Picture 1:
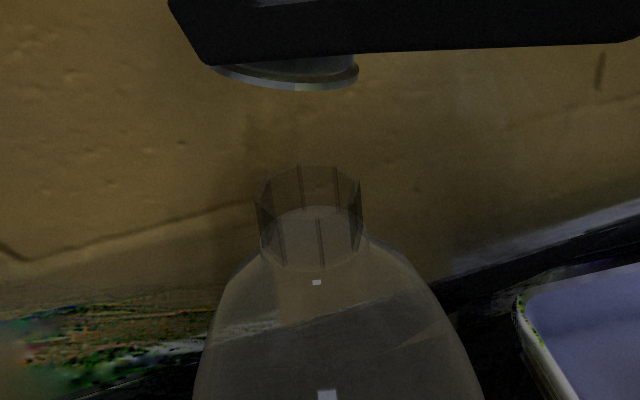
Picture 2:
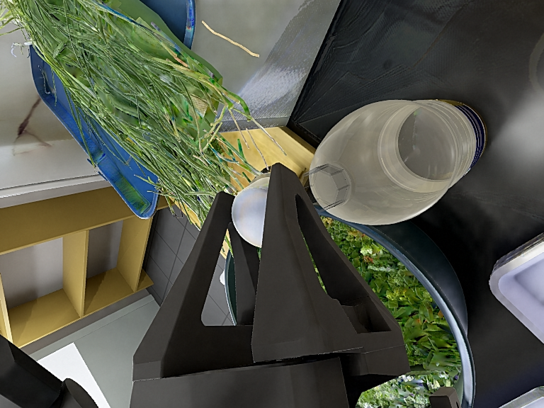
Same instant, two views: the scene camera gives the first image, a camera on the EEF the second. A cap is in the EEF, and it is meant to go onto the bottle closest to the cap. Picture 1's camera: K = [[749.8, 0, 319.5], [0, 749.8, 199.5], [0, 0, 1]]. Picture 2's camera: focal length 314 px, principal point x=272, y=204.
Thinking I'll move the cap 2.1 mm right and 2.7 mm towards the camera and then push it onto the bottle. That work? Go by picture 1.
No. That move goes the wrong way. Tilt the cap's back end 13.7° left and 7.8° towards the camera, pivoting on its leading end. Move the cap 2.1 mm right and 2.7 mm away from the camera. Then guide it straight on.
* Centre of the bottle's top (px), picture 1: x=307, y=189
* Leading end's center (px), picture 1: x=281, y=65
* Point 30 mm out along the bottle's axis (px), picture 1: x=292, y=74
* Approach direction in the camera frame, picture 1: [0.10, 0.82, 0.57]
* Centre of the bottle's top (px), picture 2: x=317, y=190
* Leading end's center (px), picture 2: x=275, y=204
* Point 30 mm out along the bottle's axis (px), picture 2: x=285, y=203
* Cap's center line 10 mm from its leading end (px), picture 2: x=267, y=212
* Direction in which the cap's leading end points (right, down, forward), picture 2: [0.40, -0.34, 0.85]
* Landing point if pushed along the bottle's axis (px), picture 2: x=312, y=190
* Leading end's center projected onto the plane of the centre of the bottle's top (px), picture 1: x=299, y=197
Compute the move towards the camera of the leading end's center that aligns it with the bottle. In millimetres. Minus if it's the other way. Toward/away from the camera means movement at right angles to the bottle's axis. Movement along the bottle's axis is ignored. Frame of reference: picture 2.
3.2
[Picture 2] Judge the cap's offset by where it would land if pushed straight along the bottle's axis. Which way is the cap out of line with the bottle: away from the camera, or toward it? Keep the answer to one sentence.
It is out of line away from the camera.
